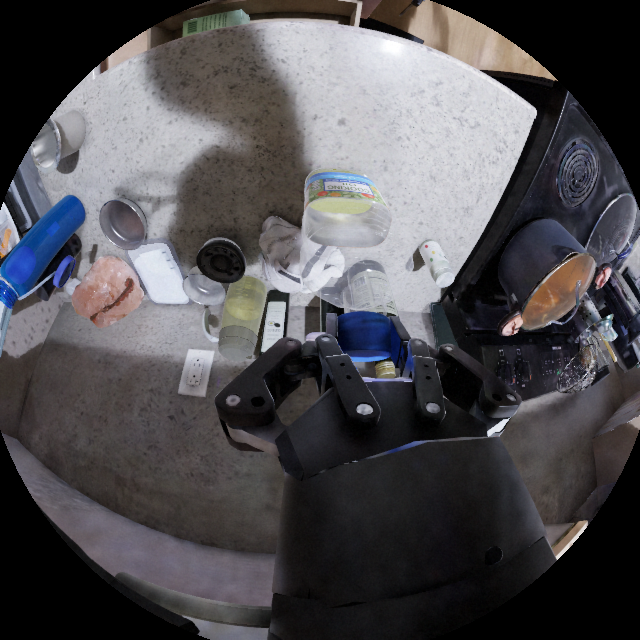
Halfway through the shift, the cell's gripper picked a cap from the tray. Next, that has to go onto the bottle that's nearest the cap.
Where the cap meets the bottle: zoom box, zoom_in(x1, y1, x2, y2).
zoom_in(300, 250, 420, 370)
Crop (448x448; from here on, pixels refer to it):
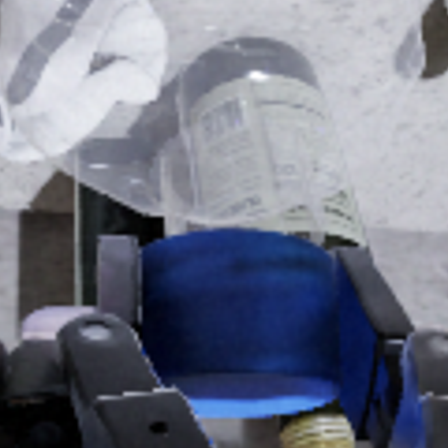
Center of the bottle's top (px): (247, 242)
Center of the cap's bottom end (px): (229, 267)
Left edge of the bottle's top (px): (167, 254)
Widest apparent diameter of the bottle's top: 159 px
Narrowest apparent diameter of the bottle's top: 94 px
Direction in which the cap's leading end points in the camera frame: [0.05, -0.93, 0.35]
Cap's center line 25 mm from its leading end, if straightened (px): (245, 379)
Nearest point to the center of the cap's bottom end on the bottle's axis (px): (258, 306)
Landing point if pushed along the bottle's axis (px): (219, 200)

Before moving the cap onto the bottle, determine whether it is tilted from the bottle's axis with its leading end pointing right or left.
Right

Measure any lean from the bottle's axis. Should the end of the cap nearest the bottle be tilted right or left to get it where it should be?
left

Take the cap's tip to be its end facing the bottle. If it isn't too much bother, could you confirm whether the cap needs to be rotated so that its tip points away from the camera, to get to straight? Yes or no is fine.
Yes

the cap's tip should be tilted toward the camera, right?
no

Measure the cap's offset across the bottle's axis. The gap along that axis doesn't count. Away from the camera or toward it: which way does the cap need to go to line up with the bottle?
away

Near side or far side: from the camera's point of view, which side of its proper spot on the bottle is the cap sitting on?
Near side
